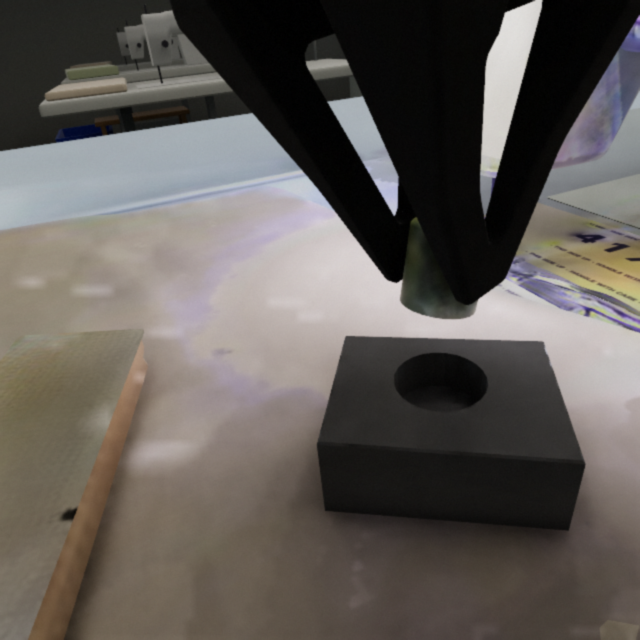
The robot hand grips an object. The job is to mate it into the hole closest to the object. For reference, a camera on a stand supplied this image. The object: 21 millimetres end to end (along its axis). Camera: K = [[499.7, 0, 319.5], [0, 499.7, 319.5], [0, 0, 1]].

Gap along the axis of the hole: 23.1 mm
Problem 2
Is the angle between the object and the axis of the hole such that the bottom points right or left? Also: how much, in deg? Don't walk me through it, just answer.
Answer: Left, 8°
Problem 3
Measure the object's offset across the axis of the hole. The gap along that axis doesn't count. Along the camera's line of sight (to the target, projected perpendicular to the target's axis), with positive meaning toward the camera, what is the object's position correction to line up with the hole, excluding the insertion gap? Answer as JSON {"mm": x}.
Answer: {"mm": 1.9}
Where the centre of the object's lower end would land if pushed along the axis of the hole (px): (434,375)
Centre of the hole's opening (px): (439,379)
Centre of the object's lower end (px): (437,303)
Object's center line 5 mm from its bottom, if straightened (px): (437,286)
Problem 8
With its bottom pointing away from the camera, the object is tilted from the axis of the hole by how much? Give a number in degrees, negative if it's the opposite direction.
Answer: -9
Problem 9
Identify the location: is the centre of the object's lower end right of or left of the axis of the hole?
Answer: Left
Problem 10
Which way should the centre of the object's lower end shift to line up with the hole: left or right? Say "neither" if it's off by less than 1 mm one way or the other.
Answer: Right
